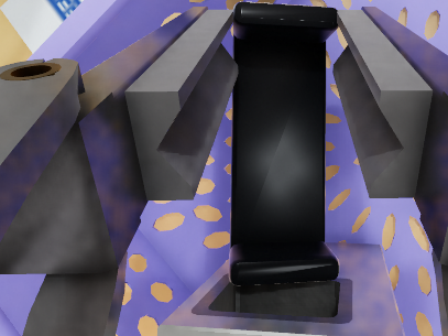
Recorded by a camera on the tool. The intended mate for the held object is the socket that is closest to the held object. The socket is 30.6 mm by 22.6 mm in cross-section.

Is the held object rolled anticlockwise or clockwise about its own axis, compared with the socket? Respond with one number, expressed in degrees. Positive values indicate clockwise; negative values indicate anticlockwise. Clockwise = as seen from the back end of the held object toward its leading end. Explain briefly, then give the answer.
Across its leading end, its midline runs from [229, 273] to [330, 268]
Matched to the socket, that would run from [231, 268] to [332, 274]
So it's rolled about 17° anticlockwise
Answer: -17

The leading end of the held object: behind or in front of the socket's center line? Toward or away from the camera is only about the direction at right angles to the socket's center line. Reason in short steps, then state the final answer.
Leading end at [281, 271], socket at [278, 294]
Gap along the axis ≈ 1.3 mm
Pushed straight in, it lands at [281, 276]
Its miss has a component of 18.3 px away from the viewer
Scale that way ≈ 1.37 px/mm
Offset = 18.3 / 1.37 = 13.4 mm
Answer: behind

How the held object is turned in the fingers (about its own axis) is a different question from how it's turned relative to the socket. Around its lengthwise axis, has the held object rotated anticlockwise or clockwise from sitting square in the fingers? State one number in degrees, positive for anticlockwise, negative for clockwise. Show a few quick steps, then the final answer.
Across its leading end, its midline runs from [229, 273] to [330, 268]
Square in the fingers, that would run from [230, 271] to [332, 271]
So it's rolled about 8° anticlockwise
Answer: 8

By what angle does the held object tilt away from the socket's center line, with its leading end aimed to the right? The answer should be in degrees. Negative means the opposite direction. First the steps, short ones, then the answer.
Leading end at [281, 271]
50 mm back along its center line: [282, 100]
If it were straight, that would be at [280, 100]
The difference has a component of 1.9 px to the right
At about 3.34 px/mm, that's 1.9 / 3.34 = 0.6 mm
Its back end leans asin(0.6 / 50) = 1° that way, so its leading end points to the left
Answer: -1

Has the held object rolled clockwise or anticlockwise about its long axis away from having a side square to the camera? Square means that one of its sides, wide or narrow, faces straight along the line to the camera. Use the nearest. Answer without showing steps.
anticlockwise

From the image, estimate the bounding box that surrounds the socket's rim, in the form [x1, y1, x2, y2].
[205, 276, 340, 318]

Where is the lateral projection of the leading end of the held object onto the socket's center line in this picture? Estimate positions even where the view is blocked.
[278, 289]
